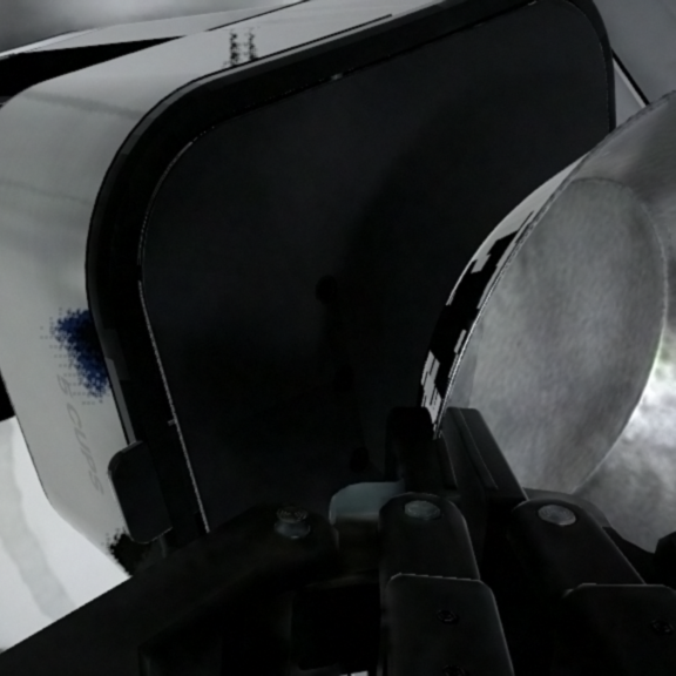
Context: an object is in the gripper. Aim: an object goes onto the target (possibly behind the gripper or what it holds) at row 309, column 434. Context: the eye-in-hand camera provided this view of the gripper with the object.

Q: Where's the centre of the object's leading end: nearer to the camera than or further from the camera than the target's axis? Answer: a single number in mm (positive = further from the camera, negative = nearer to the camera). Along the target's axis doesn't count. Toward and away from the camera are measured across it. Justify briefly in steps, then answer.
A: Leading end at [545, 359], target at [434, 309]
Gap along the axis ≈ 20.8 mm
Pushed straight on, it lands at [473, 341]
Its miss has a component of 45.0 px further from the camera
Scale that way ≈ 2.5 px/mm
Offset = 45.0 / 2.5 = 18.0 mm
Answer: 18.0

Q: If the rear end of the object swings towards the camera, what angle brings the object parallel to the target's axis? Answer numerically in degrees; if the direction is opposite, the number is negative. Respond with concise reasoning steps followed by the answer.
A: If it were straight, the object would be seen about 59° from end-on
It's seen about 59° from end-on
Its rear end leans 59 - 59 = 0°
Answer: 0

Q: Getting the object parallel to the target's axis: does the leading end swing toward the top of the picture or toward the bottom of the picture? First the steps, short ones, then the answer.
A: Leading end at [545, 359]
30 mm back along its center line: [666, 405]
If it were straight, that would be at [671, 390]
The difference has a component of 16.0 px toward the bottom of the picture
At about 4.78 px/mm, that's 16.0 / 4.78 = 3.3 mm
Its rear end leans asin(3.3 / 30) = 6° that way, so its leading end points toward the top of the picture
Answer: down

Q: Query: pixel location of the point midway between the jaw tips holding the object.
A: [428, 455]

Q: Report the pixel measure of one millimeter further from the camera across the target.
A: 2.6

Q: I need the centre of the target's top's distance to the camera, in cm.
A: 21.9 cm

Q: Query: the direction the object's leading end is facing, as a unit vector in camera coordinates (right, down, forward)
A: [-0.57, -0.30, 0.76]

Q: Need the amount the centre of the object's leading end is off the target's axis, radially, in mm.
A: 18.9 mm
